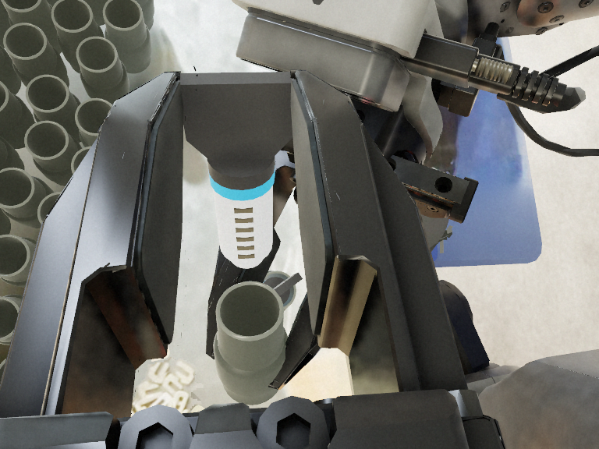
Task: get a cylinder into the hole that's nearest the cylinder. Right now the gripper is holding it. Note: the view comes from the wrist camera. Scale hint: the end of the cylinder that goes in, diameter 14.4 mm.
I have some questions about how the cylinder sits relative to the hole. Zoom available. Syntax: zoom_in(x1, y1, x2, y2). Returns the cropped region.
zoom_in(80, 50, 380, 350)
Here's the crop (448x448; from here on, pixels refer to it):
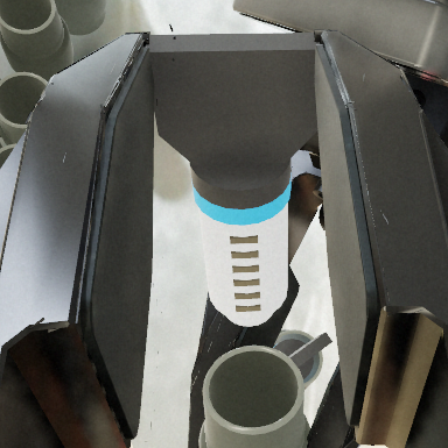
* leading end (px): (249, 305)
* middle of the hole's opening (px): (253, 386)
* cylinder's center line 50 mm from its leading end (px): (236, 91)
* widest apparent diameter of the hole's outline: 90 px
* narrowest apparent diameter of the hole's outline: 77 px
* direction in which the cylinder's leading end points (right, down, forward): [-0.04, 0.65, 0.76]
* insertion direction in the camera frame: [-0.05, 0.64, 0.77]
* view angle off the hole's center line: 31°
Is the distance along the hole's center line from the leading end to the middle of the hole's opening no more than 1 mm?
no
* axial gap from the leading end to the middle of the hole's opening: 20.4 mm
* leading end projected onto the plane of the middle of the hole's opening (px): (252, 362)
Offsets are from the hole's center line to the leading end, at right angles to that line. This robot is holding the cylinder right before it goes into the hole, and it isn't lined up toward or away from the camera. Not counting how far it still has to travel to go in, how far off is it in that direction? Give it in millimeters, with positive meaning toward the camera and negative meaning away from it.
-5.7 mm
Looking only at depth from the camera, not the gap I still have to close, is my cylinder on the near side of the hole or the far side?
It's on the far side.
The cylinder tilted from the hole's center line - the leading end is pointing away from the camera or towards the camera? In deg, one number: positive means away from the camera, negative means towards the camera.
-1
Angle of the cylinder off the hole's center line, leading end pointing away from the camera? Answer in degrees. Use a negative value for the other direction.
-1
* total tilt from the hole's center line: 1°
